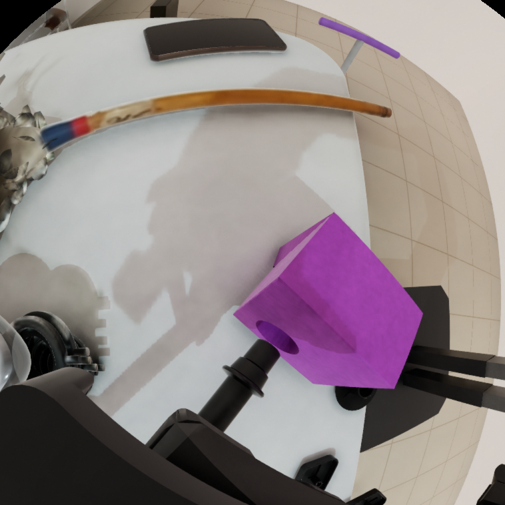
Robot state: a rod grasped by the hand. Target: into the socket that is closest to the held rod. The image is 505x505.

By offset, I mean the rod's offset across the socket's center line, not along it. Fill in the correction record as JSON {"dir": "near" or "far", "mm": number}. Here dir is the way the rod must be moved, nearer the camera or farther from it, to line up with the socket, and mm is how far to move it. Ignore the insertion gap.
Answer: {"dir": "far", "mm": 17.0}
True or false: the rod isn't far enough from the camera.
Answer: True
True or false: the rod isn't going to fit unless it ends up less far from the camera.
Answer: False
